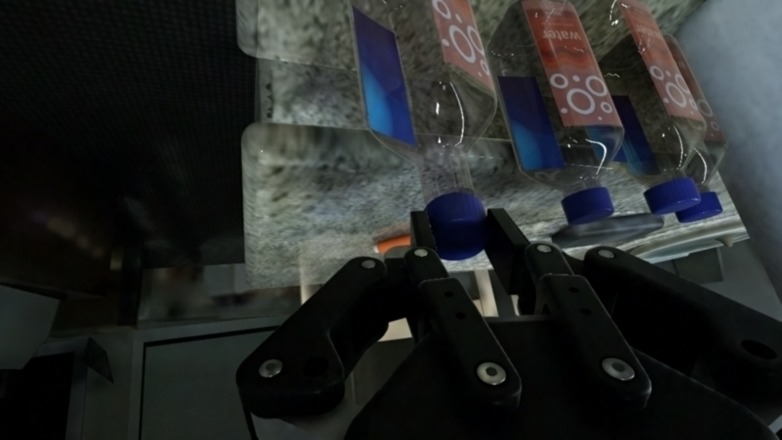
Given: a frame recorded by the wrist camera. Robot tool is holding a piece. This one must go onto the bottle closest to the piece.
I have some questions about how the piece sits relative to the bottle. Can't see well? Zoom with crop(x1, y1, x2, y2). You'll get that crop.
crop(400, 170, 500, 270)
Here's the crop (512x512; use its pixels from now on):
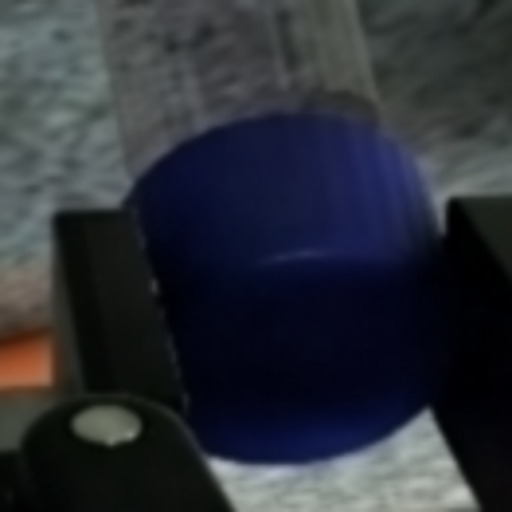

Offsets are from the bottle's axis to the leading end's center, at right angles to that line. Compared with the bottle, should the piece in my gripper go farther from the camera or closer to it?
It should go farther from the camera.

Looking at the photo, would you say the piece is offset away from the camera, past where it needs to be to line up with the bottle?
No

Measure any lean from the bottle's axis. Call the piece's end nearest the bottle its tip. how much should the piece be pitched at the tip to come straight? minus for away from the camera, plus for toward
+28°

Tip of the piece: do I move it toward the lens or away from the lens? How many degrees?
Toward the lens, 28°
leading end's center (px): [270, 237]
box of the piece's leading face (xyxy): [110, 112, 433, 348]
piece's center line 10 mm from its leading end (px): [286, 312]
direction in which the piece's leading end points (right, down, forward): [-0.03, -0.70, 0.72]
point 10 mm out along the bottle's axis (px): [271, 239]
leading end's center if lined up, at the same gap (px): [272, 245]
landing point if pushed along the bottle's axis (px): [249, 135]
